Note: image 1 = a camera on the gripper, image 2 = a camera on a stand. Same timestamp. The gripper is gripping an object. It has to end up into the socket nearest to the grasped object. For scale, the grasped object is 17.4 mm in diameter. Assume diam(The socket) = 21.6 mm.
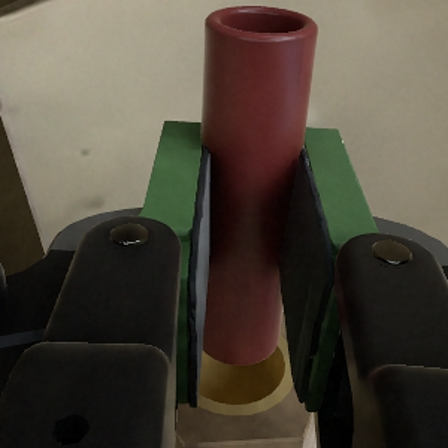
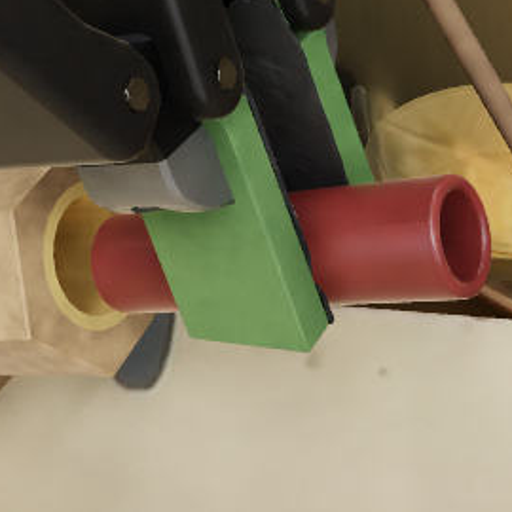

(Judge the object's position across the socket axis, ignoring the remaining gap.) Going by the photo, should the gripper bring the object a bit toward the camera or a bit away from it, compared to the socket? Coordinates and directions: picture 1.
A bit toward the camera, 1.8 mm.
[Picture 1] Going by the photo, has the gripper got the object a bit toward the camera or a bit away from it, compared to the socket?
A bit away from the camera, 1.8 mm.
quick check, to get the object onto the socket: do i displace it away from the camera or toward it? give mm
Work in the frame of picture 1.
toward the camera, 1.8 mm
